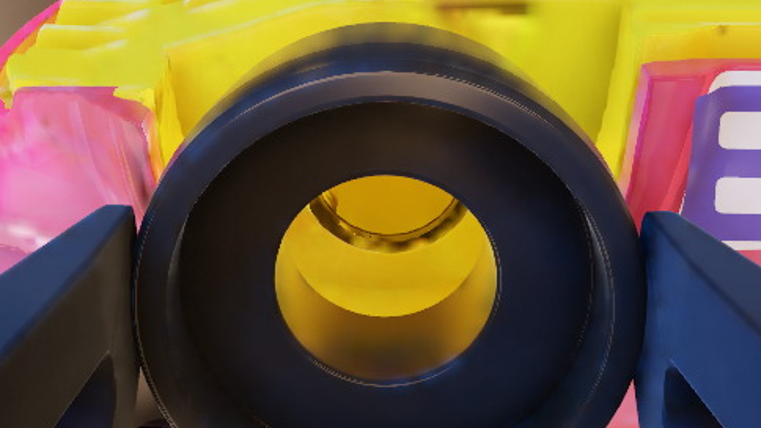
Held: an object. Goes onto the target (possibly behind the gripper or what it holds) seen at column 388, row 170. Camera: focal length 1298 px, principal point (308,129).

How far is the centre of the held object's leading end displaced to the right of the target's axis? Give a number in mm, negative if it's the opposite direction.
0
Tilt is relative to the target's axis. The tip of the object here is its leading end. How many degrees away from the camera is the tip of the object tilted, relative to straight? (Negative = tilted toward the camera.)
2°
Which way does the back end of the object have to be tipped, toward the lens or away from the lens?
Away from the lens
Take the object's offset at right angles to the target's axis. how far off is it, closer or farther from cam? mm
farther, 5 mm
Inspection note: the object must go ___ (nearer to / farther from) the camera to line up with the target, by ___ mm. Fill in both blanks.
Nearer to, 5 mm
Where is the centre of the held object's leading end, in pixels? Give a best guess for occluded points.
(384,223)
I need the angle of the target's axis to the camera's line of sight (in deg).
21 deg
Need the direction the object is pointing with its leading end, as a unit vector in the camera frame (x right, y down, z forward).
[0.05, -0.29, 0.95]
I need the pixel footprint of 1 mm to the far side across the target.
8.7
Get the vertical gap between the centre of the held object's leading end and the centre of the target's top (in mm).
4 mm
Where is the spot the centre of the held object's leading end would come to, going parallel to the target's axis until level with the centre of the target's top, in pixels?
(384,210)
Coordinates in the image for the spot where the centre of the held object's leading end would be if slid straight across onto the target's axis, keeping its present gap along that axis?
(388,182)
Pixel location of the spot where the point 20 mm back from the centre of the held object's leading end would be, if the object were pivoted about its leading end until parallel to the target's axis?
(384,310)
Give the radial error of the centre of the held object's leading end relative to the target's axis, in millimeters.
5 mm
